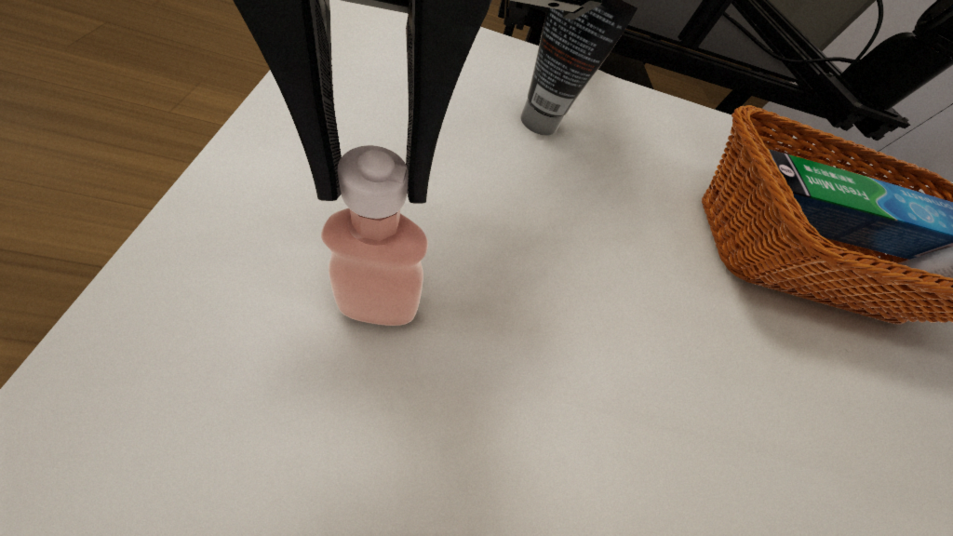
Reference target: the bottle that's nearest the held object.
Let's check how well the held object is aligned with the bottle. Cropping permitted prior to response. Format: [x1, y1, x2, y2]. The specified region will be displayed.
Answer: [310, 140, 420, 250]
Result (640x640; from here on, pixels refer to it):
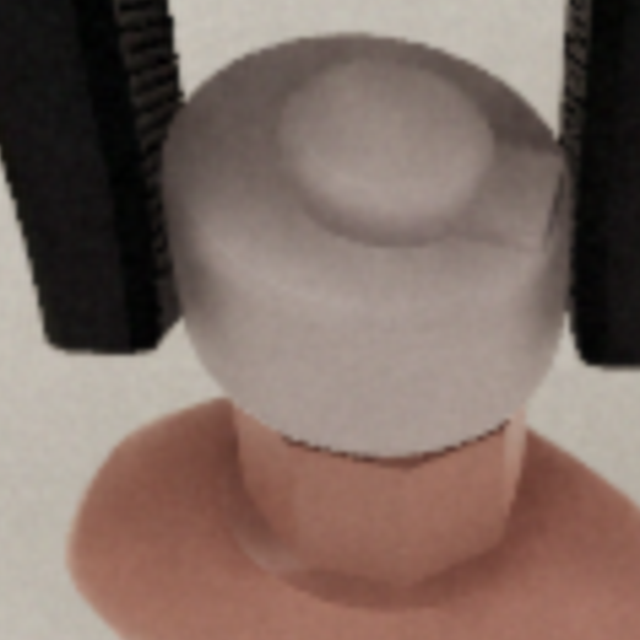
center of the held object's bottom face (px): (377, 315)
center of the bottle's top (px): (382, 358)
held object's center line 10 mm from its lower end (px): (374, 217)
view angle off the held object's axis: 39°
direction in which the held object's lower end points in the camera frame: [-0.25, 0.46, 0.86]
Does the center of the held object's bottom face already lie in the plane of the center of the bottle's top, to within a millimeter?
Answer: yes
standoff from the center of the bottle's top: 1 mm
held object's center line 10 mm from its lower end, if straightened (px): (374, 210)
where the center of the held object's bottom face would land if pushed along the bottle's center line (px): (378, 325)
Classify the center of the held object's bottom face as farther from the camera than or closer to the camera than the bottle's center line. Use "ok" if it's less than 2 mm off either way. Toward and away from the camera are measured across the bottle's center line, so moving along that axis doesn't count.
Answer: farther
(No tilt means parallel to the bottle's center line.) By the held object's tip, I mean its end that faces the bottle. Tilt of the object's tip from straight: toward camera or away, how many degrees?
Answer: Away, 3°
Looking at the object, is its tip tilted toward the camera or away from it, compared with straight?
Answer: away
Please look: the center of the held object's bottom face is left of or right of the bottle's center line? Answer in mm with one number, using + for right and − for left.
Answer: 0
